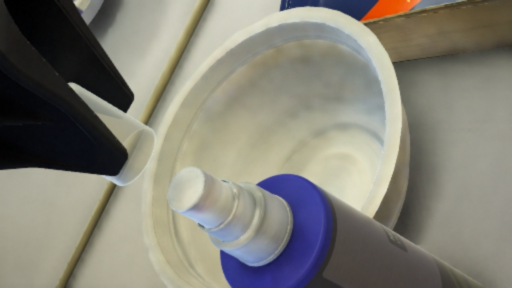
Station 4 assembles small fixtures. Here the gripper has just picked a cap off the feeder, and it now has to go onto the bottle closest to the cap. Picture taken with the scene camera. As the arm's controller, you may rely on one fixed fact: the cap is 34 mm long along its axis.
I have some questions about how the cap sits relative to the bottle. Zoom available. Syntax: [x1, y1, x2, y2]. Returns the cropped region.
[80, 90, 260, 270]
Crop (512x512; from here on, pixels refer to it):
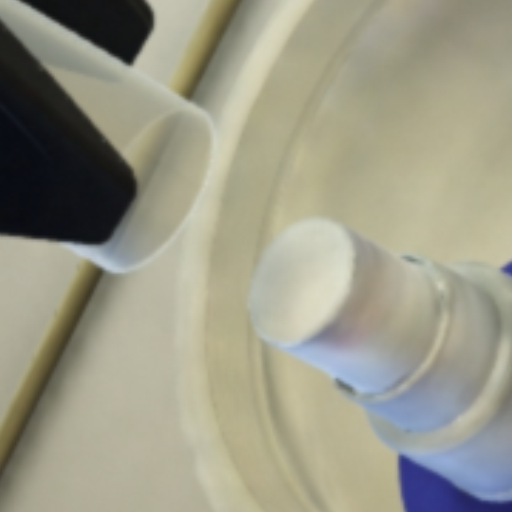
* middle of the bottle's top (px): [297, 278]
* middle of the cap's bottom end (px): [153, 189]
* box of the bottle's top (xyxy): [245, 213, 351, 344]
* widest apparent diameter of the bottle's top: 140 px
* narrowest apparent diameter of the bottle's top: 94 px
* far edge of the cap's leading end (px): [113, 168]
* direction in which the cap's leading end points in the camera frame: [0.71, 0.45, 0.55]
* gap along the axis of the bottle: 28.9 mm
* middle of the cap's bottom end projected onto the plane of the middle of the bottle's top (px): [310, 274]
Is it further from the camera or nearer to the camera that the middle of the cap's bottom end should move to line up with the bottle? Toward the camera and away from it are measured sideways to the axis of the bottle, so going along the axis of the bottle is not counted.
further
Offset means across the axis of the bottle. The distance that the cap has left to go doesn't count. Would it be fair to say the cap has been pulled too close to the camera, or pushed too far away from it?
pulled
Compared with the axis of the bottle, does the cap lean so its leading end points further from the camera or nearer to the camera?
nearer
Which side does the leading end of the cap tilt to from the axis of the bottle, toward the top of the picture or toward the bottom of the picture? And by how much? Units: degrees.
2 deg down
